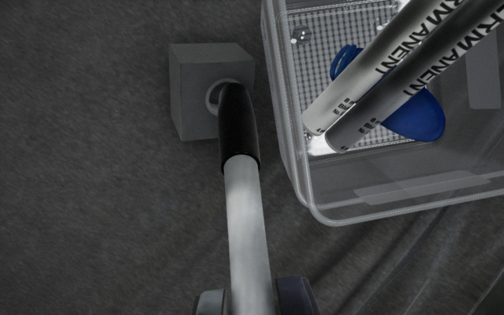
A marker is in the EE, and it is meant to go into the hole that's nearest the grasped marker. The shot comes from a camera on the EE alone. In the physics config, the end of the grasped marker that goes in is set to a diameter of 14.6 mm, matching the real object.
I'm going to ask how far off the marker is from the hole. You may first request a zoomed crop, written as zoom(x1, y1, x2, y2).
zoom(190, 40, 310, 160)
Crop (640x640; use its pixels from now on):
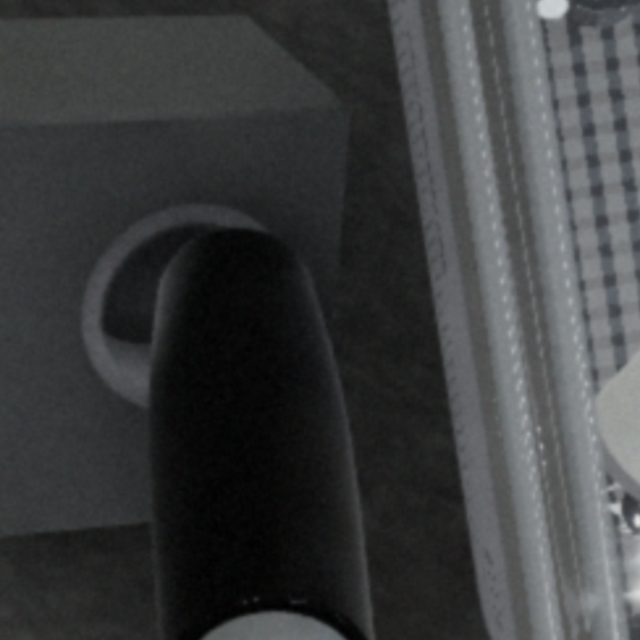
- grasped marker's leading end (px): (235, 290)
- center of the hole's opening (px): (190, 310)
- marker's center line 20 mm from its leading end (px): (246, 419)
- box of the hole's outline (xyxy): [100, 223, 277, 394]
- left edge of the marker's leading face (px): (157, 290)
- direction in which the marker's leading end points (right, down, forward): [-0.08, -0.62, 0.78]
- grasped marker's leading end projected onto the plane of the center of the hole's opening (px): (223, 276)

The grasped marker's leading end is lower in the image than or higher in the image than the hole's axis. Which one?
higher

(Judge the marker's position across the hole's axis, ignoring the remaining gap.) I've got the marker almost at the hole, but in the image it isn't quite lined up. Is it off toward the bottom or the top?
top

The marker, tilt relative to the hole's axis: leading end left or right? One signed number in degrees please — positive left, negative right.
-14

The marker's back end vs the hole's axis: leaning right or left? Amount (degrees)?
14 degrees left

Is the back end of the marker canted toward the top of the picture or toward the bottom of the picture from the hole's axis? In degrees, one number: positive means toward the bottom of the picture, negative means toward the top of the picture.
7

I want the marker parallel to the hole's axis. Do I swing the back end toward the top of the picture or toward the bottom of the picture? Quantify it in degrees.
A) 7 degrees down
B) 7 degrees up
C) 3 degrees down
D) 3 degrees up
B
